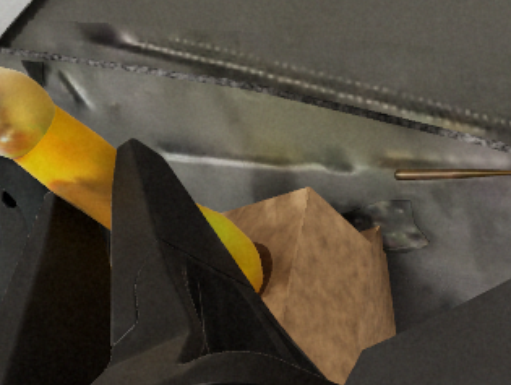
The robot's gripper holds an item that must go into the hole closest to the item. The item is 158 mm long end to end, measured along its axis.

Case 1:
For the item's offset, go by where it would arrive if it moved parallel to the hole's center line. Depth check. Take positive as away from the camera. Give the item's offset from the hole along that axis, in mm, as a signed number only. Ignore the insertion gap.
-6.8

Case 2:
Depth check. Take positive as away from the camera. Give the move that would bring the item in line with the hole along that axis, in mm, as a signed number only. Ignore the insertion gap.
+6.8

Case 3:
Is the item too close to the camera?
Yes.
